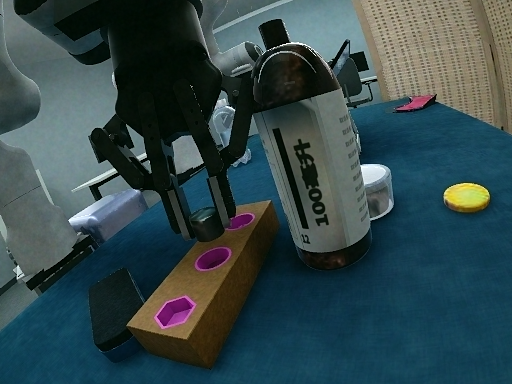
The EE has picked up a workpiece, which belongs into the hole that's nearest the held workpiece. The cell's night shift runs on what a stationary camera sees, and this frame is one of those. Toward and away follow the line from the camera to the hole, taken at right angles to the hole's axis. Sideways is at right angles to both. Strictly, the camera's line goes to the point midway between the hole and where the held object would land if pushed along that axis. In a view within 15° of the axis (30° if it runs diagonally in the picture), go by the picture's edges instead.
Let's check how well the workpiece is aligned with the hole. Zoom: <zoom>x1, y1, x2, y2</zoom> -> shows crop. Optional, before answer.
<zoom>190, 200, 290, 300</zoom>
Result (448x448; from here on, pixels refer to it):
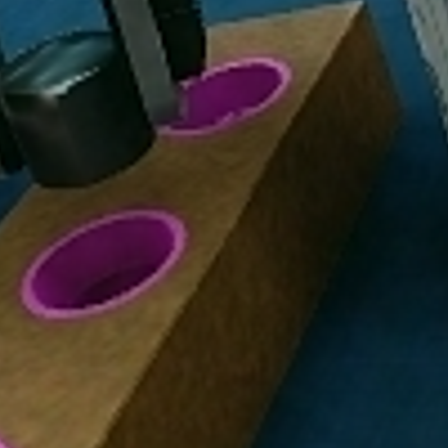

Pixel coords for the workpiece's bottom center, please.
(92, 153)

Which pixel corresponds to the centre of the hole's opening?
(102, 261)

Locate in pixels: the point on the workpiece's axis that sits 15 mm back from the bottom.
(62, 75)

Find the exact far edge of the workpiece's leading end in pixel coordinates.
(80, 128)

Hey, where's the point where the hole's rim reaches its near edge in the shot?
(118, 297)

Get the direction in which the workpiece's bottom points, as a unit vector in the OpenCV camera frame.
[0.26, 0.90, 0.34]

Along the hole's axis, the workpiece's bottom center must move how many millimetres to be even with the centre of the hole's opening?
21.7 mm

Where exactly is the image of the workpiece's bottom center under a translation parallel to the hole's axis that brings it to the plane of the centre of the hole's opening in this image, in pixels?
(140, 256)

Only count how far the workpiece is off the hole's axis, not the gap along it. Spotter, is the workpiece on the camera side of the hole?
Yes
